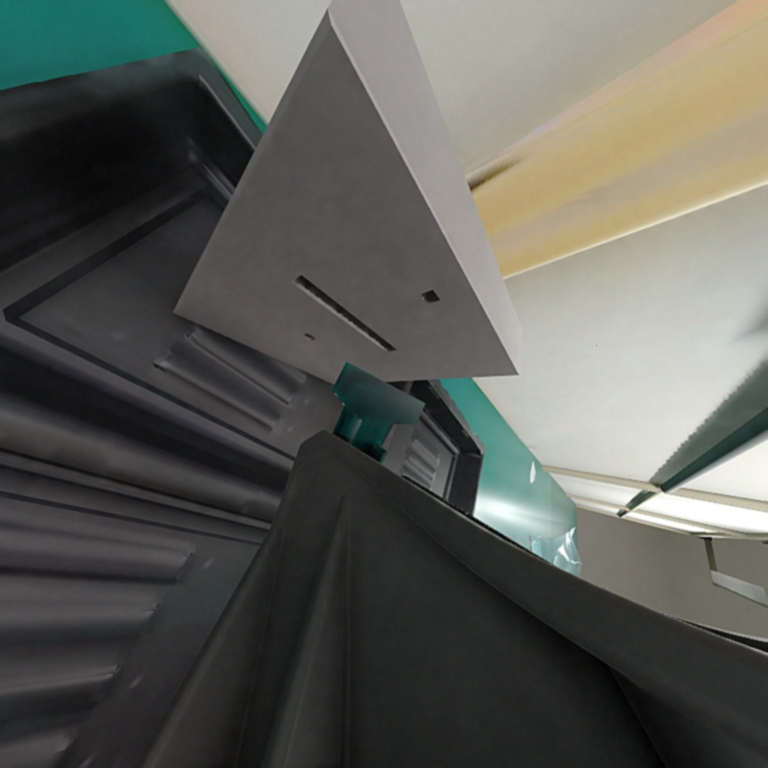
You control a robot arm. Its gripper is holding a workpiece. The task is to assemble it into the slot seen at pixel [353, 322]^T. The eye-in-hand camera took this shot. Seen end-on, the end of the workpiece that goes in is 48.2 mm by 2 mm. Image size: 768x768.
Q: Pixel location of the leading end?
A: (392, 384)
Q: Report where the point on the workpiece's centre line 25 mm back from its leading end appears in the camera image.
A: (366, 436)
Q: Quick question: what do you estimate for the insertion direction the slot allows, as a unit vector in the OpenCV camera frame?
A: [0.21, -0.94, 0.28]
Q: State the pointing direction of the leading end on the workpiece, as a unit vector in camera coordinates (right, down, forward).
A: [0.44, -0.90, -0.01]
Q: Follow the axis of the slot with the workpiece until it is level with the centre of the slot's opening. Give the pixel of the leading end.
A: (401, 342)
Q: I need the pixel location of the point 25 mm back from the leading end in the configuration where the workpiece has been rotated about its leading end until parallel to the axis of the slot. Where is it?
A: (379, 443)
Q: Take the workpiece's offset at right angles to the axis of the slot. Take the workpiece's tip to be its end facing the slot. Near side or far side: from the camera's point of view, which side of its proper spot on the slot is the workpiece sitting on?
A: Far side
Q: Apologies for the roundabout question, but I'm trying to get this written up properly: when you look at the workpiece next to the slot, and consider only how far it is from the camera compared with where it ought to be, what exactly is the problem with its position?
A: It's too far from the camera
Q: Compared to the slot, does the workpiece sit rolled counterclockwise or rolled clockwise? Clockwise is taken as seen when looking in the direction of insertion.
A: counterclockwise
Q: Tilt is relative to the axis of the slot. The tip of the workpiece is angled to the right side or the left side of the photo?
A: It is angled to the right side.
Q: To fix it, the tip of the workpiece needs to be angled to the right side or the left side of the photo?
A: It needs to be angled to the left side.
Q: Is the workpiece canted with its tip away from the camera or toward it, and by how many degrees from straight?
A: Tip toward the camera, 18°
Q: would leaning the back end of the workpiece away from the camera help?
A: no
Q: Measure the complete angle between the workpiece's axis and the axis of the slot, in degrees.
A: 22 deg
